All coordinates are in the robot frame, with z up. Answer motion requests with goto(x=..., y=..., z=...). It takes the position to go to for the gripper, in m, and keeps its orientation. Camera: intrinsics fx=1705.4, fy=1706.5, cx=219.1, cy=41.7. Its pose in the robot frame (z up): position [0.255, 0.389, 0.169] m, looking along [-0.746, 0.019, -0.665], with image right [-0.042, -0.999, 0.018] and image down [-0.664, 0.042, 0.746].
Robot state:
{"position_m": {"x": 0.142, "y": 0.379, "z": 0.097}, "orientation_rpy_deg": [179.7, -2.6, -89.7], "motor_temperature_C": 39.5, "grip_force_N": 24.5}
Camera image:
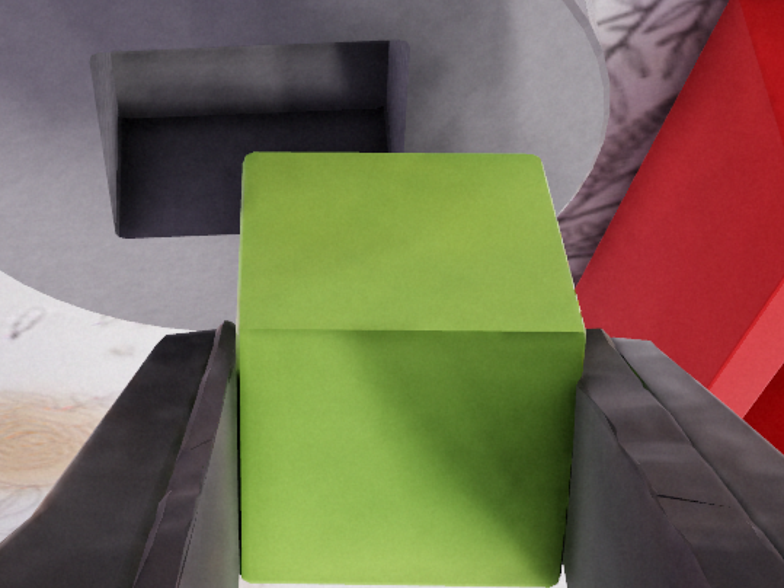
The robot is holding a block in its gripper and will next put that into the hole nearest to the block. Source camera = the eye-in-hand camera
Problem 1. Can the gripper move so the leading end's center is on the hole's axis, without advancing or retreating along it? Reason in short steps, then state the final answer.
Now at {"x": 0.142, "y": 0.379, "z": 0.097}
Move by {"x": 0.003, "y": 0.011, "z": 0.000}
x: 0.142 + 0.003 = 0.145
y: 0.379 + 0.011 = 0.390
z: 0.097 + 0.000 = 0.097
Answer: goto(x=0.145, y=0.390, z=0.097)

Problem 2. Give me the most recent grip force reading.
24.5 N
